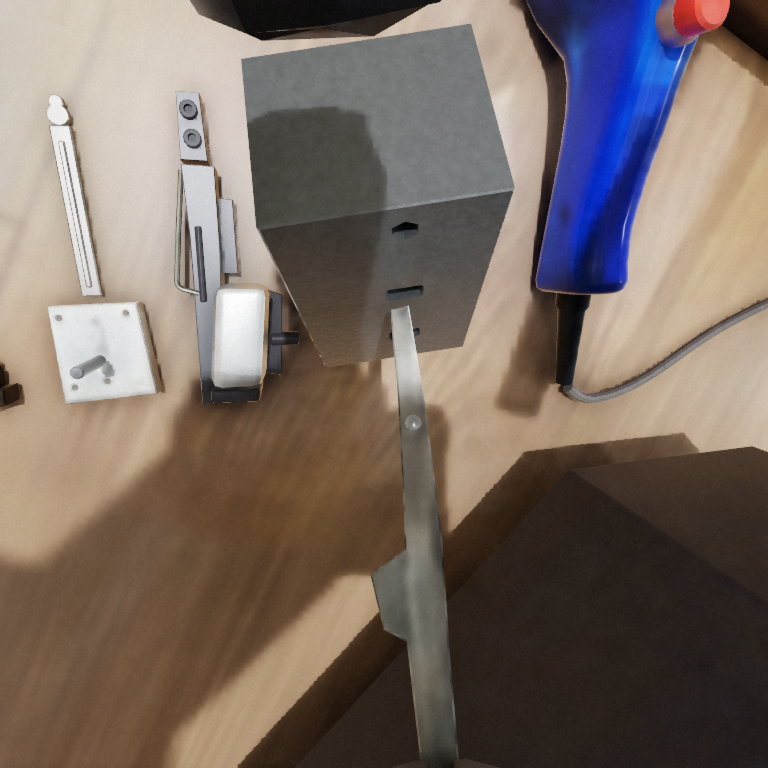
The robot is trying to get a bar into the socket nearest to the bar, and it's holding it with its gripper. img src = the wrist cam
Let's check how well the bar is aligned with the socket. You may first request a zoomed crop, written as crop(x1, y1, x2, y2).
crop(330, 250, 510, 430)
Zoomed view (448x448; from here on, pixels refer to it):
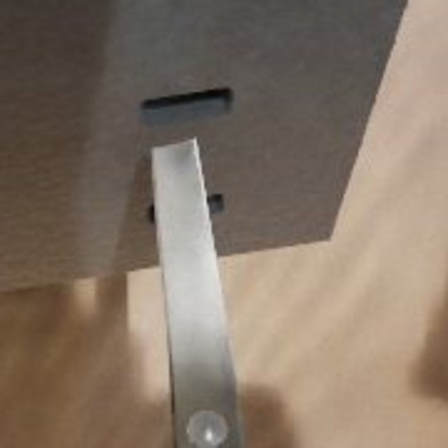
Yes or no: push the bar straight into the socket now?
No. Swing the bar's tail end 4 degrees right and 8 degrees away from the camera, pivoting on its leading end. Shift the bar 2.0 mm right. Then push it straight in.
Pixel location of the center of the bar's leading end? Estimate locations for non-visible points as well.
(173,144)
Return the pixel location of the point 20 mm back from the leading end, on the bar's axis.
(190,316)
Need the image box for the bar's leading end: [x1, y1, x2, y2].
[149, 136, 197, 153]
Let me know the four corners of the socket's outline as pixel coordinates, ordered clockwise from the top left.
(138,101), (233,86), (231,114), (140,128)
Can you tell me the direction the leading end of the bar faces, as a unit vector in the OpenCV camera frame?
[-0.07, -0.91, 0.40]
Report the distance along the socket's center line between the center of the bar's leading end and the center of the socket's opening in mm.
3.9 mm
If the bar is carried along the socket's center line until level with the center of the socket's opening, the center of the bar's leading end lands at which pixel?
(168,112)
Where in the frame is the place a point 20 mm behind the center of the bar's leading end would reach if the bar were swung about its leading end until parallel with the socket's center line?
(205,323)
